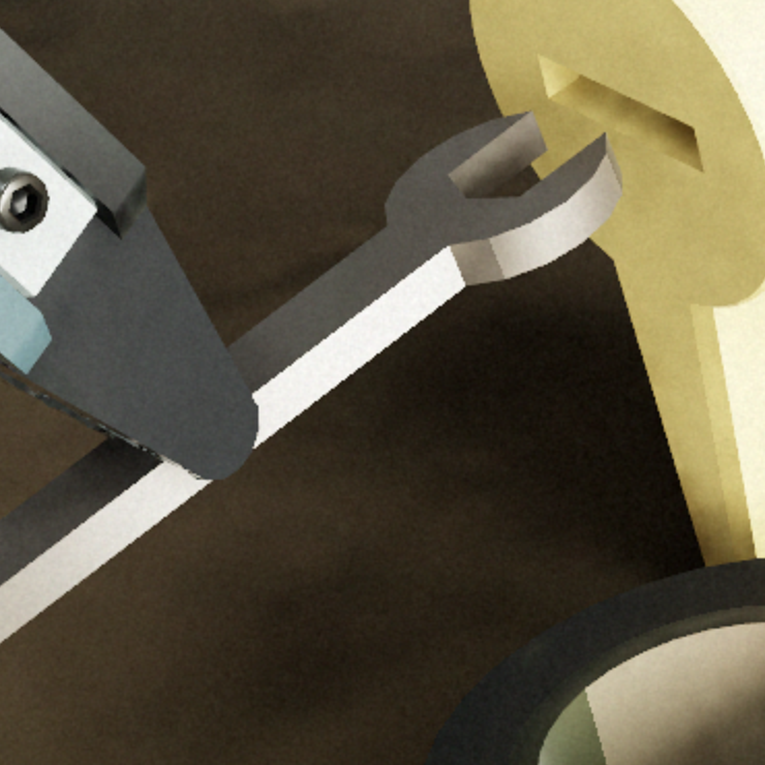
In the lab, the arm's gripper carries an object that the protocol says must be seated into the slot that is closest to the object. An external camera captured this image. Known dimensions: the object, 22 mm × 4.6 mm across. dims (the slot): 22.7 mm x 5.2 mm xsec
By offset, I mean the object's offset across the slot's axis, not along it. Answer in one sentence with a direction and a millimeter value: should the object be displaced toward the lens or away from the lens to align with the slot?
It should be displaced 2.1 mm away from the lens.
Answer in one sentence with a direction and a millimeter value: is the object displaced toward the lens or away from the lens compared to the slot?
It is displaced 2.1 mm toward the lens.
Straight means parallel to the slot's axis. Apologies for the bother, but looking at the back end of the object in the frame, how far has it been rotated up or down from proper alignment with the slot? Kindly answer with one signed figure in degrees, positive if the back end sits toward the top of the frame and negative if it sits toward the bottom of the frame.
-3°
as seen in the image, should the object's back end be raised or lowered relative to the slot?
it should be raised.
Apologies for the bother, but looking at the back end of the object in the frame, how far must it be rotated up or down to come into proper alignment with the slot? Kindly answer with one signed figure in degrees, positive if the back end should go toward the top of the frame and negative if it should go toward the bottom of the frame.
+3°
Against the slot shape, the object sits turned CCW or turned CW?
CCW
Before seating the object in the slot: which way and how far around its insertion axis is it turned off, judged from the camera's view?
counterclockwise 8°
